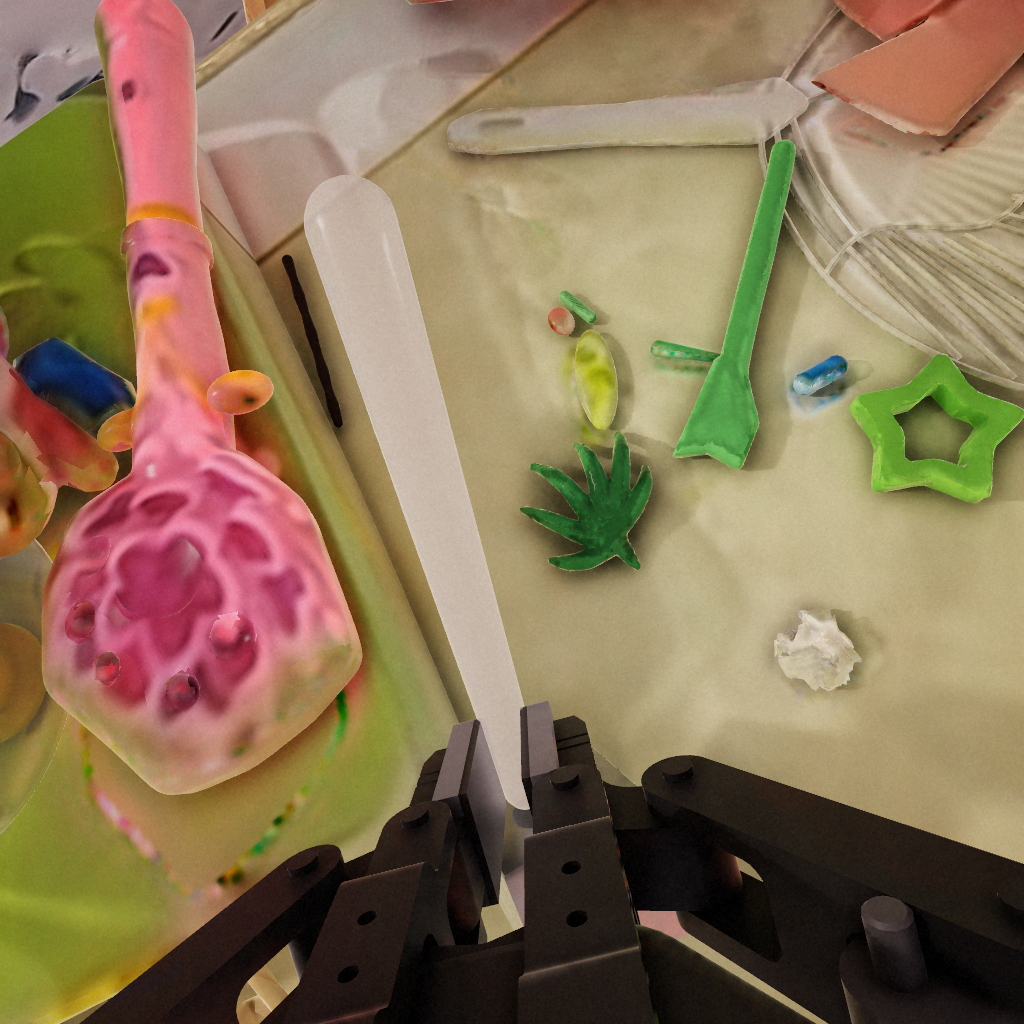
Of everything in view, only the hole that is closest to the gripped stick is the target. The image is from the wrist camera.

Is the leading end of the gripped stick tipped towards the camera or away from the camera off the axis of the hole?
Towards
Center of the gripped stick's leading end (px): [529, 804]
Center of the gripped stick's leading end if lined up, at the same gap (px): [536, 800]
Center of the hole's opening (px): [539, 807]
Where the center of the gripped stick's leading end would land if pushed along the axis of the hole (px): [532, 811]
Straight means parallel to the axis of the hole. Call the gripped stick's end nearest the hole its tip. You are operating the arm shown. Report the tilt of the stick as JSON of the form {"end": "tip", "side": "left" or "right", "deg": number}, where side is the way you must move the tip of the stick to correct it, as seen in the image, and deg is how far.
{"end": "tip", "side": "right", "deg": 4}
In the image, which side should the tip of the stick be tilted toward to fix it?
Right
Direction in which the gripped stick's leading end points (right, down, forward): [0.28, 0.95, 0.15]
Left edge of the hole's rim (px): [512, 819]
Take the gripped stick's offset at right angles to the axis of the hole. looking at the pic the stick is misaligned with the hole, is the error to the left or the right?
to the left
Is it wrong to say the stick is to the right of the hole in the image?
Yes
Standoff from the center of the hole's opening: 2.0 mm
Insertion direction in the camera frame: [0.33, 0.92, 0.20]
